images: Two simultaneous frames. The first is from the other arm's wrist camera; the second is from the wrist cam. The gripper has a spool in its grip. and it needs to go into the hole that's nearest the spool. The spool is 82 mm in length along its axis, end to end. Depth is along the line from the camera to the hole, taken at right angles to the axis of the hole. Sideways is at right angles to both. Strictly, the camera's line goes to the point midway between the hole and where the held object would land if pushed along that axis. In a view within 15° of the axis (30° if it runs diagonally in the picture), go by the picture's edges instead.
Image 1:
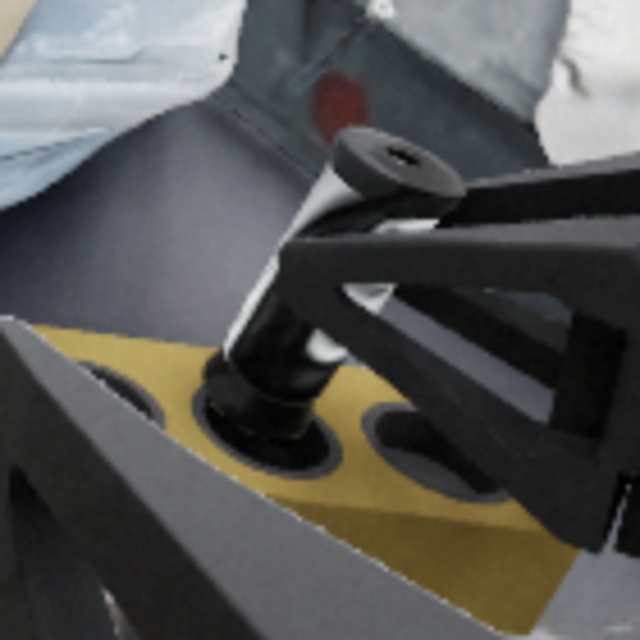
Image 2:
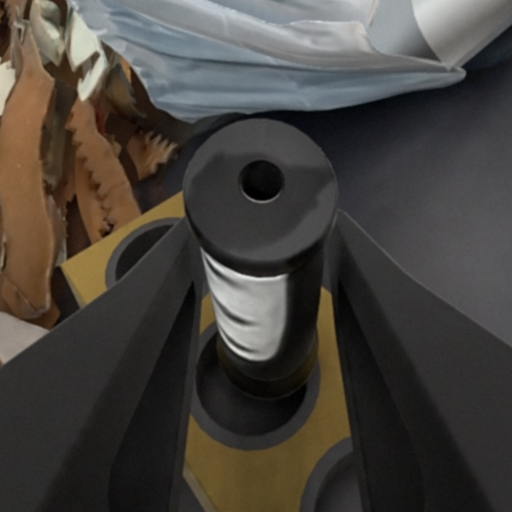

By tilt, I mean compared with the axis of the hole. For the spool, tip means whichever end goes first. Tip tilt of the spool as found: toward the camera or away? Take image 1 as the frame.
As found, the tip is tilted 2° away from the camera.
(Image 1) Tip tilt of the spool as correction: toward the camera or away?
As correction, the tip should be tilted 2° toward the camera.
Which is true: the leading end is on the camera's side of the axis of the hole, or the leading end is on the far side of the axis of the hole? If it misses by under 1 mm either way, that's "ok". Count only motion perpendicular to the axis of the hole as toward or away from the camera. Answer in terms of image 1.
Far side
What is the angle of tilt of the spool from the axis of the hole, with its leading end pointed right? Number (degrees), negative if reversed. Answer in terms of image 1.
-8
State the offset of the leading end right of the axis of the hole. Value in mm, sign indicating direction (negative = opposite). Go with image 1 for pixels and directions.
-5.2
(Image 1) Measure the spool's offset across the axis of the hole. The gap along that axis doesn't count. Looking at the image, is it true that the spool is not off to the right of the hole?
Yes
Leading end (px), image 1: [251, 401]
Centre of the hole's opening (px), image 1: [264, 427]
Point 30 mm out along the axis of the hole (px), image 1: [301, 336]
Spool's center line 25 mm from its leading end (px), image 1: [293, 334]
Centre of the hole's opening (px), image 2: [252, 370]
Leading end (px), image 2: [267, 344]
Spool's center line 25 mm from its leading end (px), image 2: [266, 311]
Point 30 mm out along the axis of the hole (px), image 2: [248, 315]
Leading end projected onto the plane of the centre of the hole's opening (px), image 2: [267, 347]
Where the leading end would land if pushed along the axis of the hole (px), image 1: [248, 407]
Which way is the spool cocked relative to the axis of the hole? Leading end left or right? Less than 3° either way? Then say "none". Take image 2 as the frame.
none
